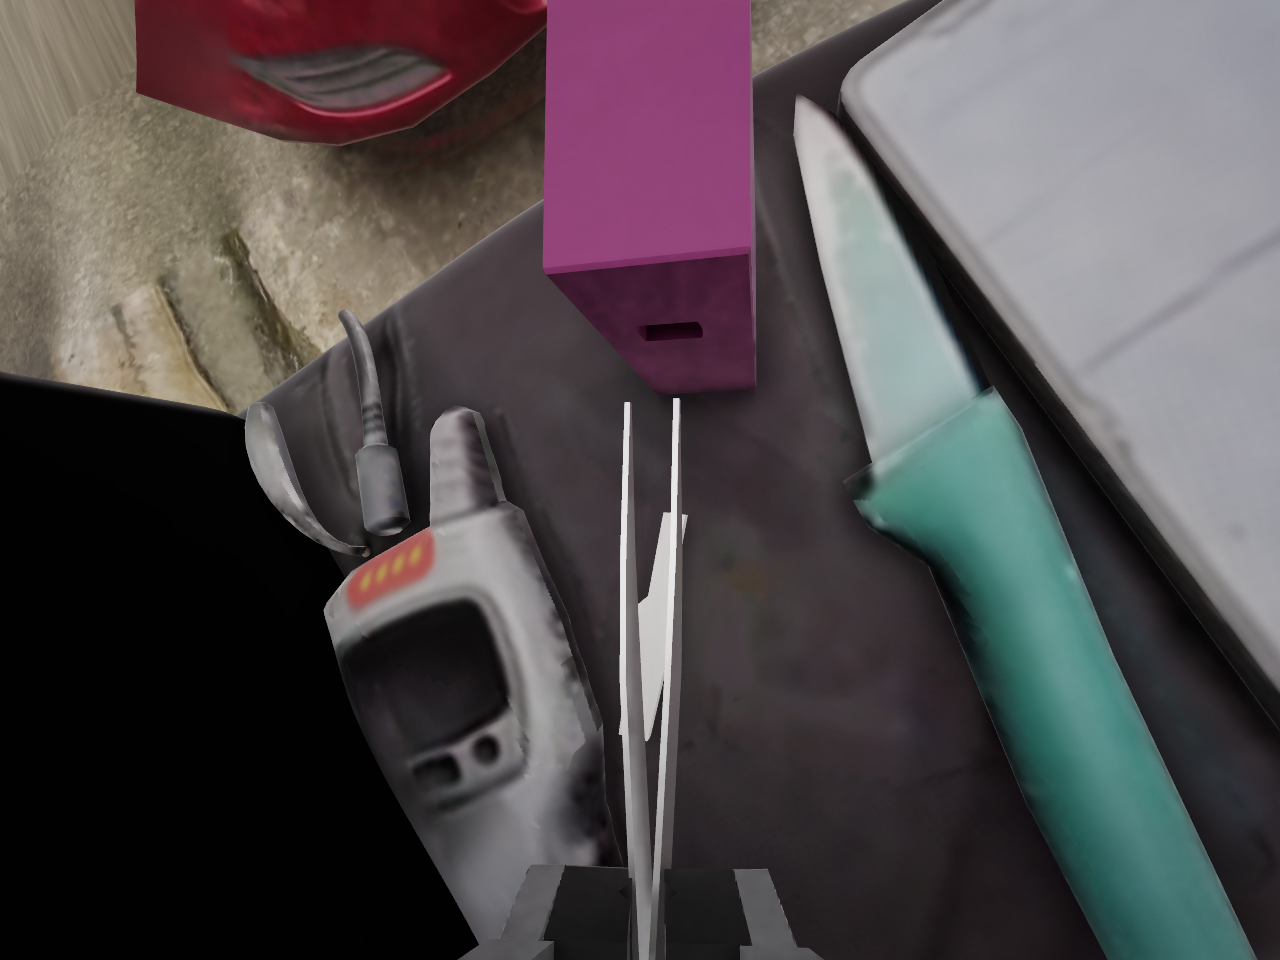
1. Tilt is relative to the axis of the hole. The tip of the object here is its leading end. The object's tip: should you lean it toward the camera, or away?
toward

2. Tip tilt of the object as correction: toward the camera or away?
As correction, the tip should be tilted 6° toward the camera.

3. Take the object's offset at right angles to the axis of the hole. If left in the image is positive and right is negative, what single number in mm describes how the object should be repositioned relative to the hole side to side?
-2.8 mm

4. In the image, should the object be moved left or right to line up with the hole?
Right

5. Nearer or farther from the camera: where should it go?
nearer
